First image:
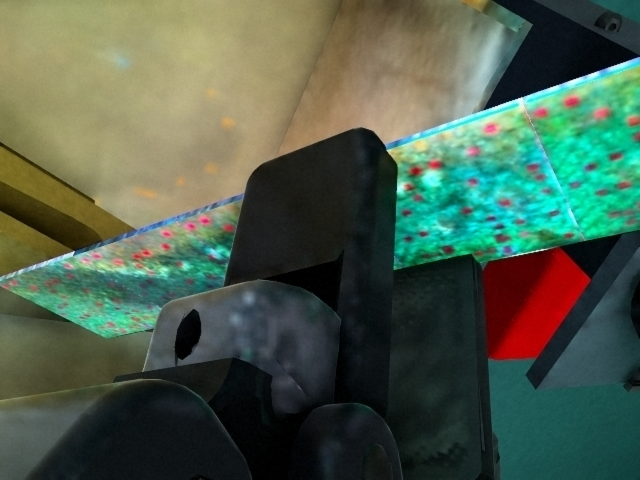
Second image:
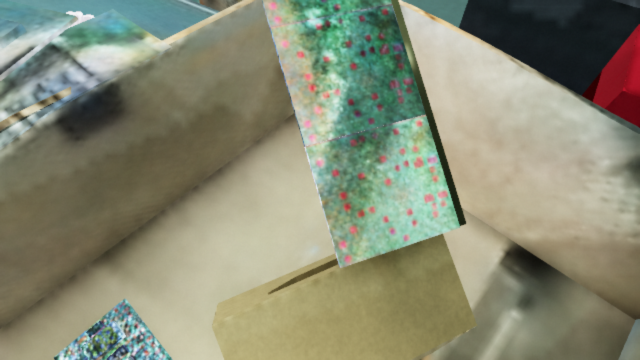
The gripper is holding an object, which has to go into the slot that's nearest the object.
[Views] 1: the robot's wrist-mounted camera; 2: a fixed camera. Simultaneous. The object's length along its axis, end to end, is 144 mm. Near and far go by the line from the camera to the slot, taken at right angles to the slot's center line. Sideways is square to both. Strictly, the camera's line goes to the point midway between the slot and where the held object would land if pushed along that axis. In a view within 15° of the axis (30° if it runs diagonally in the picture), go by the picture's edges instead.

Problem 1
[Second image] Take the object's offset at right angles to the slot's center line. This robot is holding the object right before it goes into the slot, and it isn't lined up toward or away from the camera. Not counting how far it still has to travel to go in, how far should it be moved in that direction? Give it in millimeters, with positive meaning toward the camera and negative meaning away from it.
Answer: -14.9 mm

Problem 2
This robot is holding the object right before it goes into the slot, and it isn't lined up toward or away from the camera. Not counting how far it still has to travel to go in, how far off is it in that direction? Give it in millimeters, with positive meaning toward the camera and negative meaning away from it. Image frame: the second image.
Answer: +14.9 mm

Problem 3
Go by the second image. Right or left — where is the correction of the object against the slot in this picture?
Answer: Left

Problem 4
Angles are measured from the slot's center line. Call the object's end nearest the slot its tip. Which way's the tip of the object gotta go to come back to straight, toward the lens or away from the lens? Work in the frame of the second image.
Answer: Away

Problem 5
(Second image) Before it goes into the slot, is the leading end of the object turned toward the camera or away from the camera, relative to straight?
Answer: toward

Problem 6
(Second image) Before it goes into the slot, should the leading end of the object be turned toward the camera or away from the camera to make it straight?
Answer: away

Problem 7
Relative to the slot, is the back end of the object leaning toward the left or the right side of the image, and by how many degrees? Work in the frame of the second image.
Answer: Toward the right side, 4 degrees

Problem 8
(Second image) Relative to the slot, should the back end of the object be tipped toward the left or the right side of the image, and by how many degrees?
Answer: Toward the left side, 4 degrees
